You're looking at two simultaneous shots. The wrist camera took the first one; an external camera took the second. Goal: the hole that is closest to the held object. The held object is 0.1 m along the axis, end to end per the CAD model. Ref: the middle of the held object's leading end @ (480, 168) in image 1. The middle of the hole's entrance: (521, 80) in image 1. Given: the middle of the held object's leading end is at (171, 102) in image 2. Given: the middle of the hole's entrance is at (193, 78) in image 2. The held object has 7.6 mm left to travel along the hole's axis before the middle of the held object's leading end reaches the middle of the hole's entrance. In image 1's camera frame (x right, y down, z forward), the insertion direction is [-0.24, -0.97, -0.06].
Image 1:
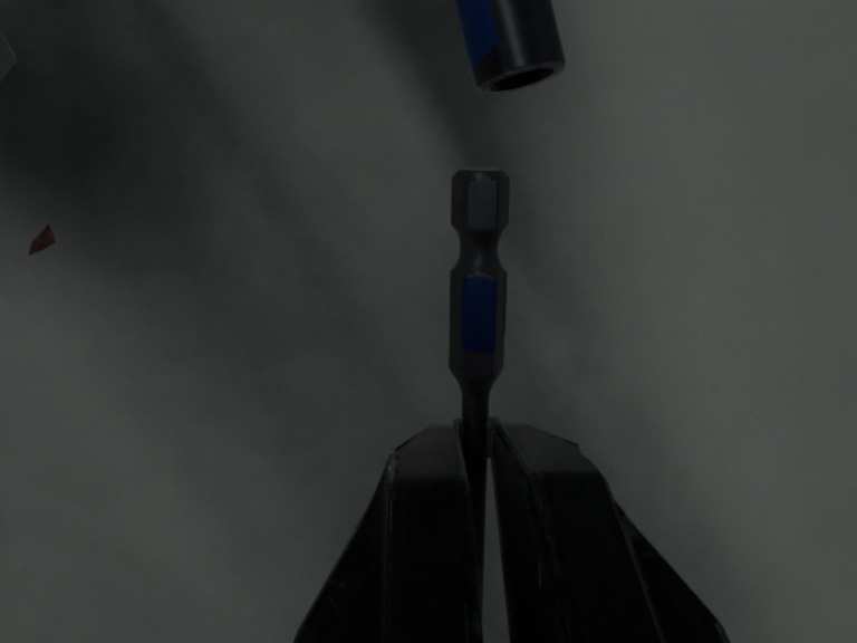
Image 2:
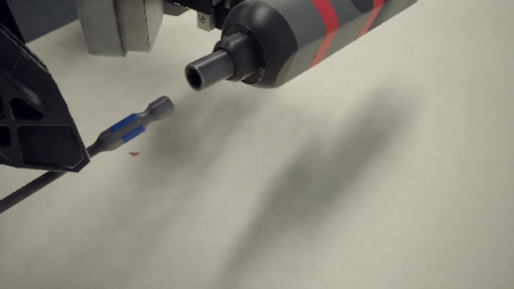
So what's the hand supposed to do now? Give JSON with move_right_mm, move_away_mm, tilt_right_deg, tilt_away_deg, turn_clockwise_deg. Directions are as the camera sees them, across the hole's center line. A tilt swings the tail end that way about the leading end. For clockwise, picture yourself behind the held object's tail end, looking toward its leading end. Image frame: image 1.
{"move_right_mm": 6.9, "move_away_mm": -6.5, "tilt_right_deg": 16, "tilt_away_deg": -11, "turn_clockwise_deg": 0}
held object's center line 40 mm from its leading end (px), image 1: (473, 469)
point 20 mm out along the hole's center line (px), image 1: (562, 255)
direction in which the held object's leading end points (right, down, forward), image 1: [0.01, -0.96, -0.27]
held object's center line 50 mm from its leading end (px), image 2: (36, 185)
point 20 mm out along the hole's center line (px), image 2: (145, 101)
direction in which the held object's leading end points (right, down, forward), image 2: [0.78, -0.55, 0.29]
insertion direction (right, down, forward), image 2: [0.66, -0.48, 0.58]
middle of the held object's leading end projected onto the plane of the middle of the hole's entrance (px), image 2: (187, 94)
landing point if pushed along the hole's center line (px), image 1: (465, 106)
